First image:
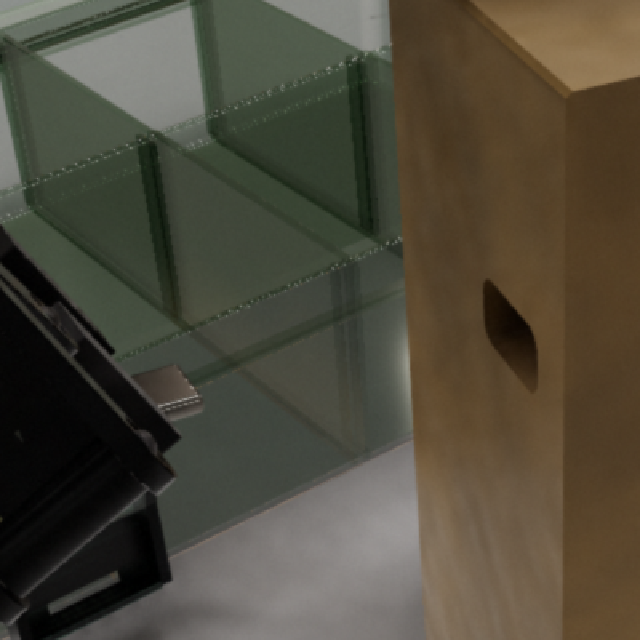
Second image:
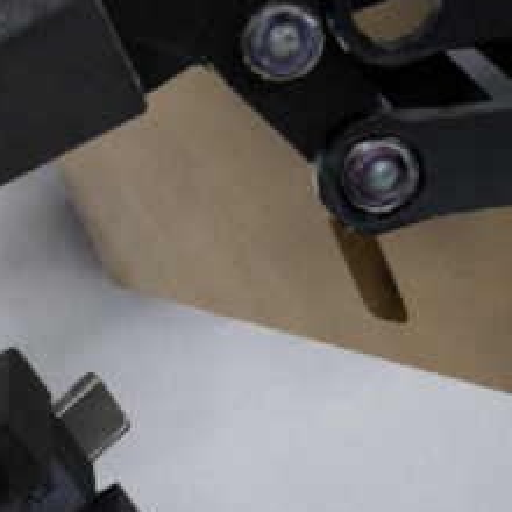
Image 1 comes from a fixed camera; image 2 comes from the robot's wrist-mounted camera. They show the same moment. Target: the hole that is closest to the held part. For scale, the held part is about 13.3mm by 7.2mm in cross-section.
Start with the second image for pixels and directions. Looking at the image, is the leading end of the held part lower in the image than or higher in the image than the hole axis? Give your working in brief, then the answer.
Leading end at (110, 398), hole at (369, 268)
Gap along the axis ≈ 35.1 mm
Pushed straight in, it lands at (354, 230)
Its miss has a component of 40.3 px up in the image
Scale that way ≈ 8.7 px/mm
Offset = 40.3 / 8.7 = 4.6 mm
Final answer: higher
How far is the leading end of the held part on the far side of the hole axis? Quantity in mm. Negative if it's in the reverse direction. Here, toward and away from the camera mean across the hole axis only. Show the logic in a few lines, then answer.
The second image: leading end at (110, 398), hole at (369, 268)
The first image: leading end at (189, 387), hole at (509, 335)
Let g be the gap along the axis, d the offset away from the second image's camera, and s the offset downward in the second image
s ≈ -4.6 mm
In the second image it looks 30.0 mm out along the axis: 0.89 g + 0.46 d + 0.01 s = 30.0
In the first image it looks -3.2 mm across the axis (down is positive): 0.98 d + 0.17 s = -3.2
Solving: g = 35.0 mm, d = -2.5 mm
Final answer: -2.5
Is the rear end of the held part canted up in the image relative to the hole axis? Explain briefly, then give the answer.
Leading end at (110, 398)
10 mm back along its center line: (44, 459)
If it were straight, that would be at (37, 449)
The difference has a component of 12.5 px down in the image
At about 9.32 px/mm, that's 12.5 / 9.32 = 1.3 mm
Its rear end leans asin(1.3 / 10) = 7° that way, so its leading end points up in the image
Final answer: no
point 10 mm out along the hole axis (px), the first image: (424, 357)
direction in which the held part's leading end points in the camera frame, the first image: [0.91, -0.28, 0.31]
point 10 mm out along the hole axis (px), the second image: (303, 315)
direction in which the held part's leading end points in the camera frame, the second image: [0.72, -0.66, 0.21]
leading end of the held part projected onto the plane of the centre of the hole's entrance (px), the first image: (490, 310)
